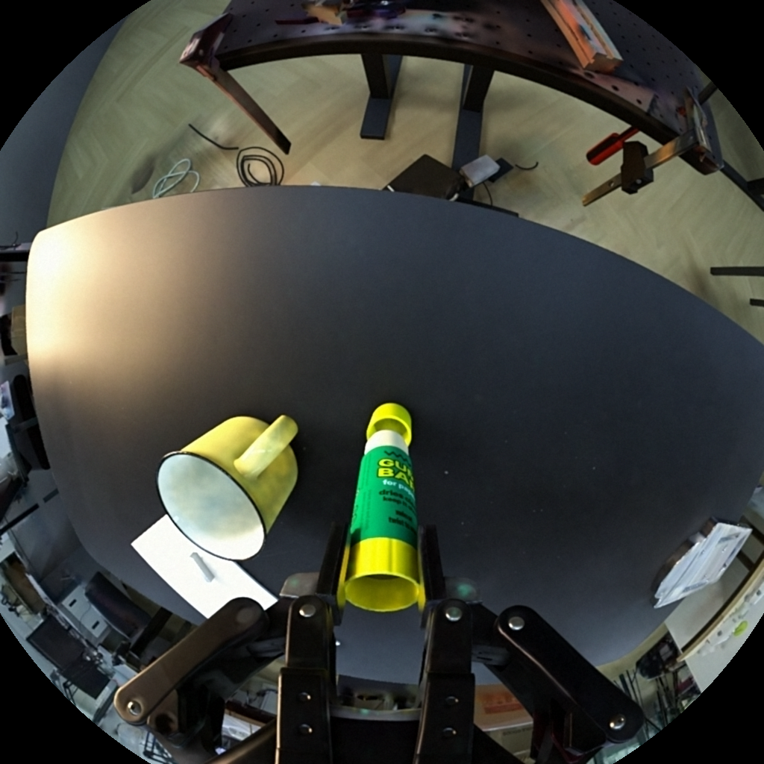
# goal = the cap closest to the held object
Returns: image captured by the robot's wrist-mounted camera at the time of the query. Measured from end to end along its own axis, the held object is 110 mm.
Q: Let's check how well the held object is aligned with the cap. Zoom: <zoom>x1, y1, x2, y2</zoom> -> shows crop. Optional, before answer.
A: <zoom>270, 390, 440, 560</zoom>
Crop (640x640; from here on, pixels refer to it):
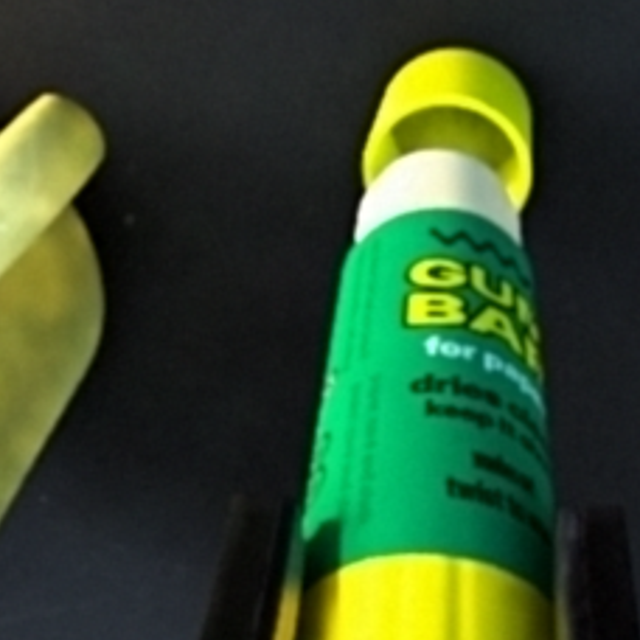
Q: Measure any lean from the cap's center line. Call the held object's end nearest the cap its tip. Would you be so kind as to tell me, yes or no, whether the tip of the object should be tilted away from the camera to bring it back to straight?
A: Yes
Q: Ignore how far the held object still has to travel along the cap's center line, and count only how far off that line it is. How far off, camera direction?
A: 1.6 mm too far from the camera.
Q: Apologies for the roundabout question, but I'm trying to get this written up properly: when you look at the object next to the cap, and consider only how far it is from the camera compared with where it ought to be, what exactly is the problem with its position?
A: It's too far from the camera
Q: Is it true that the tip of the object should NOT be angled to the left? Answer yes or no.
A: yes
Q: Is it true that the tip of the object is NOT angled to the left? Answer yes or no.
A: no
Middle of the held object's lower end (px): (439, 211)
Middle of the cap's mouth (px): (446, 173)
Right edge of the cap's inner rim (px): (521, 187)
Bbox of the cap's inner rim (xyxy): [372, 103, 522, 240]
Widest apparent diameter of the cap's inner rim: 151 px
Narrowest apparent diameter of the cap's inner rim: 134 px
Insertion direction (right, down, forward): [0.10, -0.25, 0.96]
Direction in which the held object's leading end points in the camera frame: [0.03, -0.32, 0.95]
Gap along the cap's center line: 12.5 mm
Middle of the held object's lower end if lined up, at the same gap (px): (441, 203)
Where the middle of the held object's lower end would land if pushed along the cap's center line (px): (445, 181)
